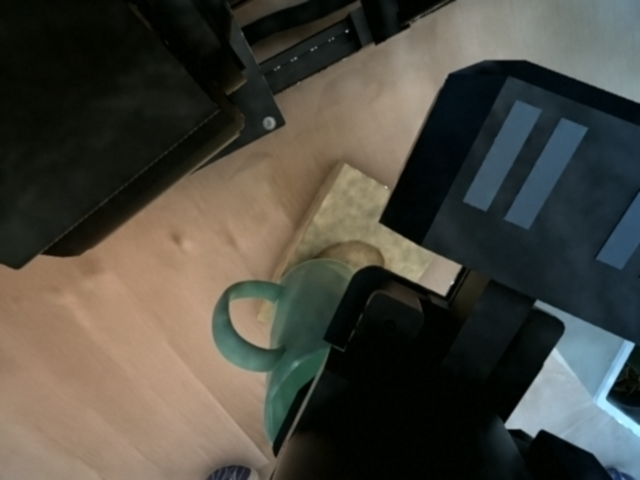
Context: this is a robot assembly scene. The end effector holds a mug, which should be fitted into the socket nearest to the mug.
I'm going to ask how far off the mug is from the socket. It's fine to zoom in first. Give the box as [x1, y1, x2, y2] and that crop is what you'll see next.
[210, 170, 450, 410]
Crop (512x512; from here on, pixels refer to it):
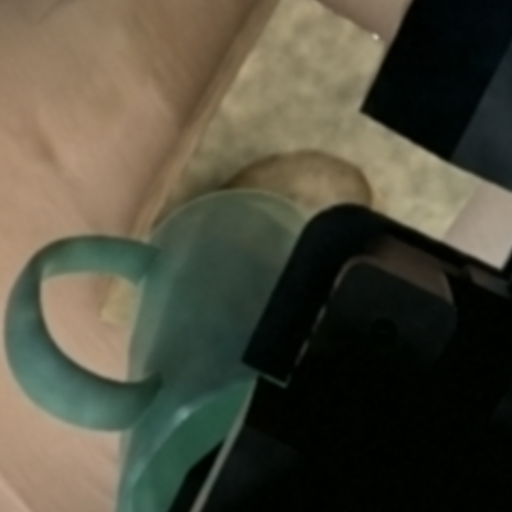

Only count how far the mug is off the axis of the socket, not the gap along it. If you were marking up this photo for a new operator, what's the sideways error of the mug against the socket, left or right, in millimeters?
Left, 24.6 mm

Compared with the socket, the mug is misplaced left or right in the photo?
Left

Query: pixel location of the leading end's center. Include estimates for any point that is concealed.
x=234, y=275

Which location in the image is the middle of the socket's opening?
x=293, y=241

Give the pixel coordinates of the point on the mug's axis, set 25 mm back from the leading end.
x=246, y=316

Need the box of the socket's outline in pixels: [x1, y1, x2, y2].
[194, 150, 387, 325]

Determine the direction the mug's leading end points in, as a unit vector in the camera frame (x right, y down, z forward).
[-0.16, -0.36, 0.92]

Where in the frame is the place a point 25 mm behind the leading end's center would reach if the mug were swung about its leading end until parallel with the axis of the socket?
x=245, y=316

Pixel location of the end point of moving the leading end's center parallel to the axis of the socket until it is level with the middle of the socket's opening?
x=230, y=262

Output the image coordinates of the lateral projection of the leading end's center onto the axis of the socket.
x=300, y=254

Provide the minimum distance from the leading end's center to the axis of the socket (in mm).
24.6 mm
